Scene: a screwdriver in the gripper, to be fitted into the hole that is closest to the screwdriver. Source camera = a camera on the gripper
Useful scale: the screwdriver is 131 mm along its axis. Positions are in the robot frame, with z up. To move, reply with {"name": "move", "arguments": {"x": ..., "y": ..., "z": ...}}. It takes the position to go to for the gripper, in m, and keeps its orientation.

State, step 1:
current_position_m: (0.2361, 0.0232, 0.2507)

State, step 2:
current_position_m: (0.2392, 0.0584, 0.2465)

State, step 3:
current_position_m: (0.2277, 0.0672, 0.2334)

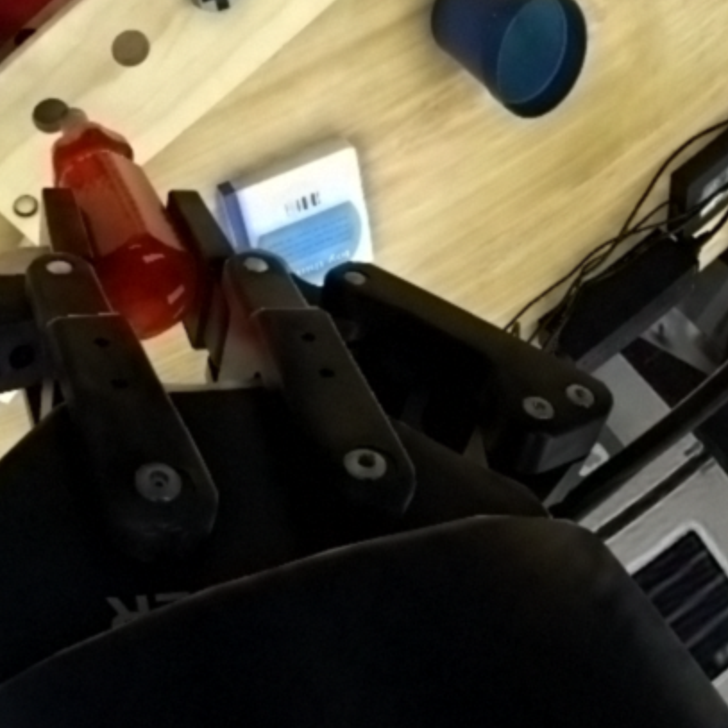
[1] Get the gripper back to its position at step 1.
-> {"name": "move", "arguments": {"x": 0.2361, "y": 0.0232, "z": 0.2507}}
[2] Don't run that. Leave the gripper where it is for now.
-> {"name": "move", "arguments": {"x": 0.2277, "y": 0.0672, "z": 0.2334}}
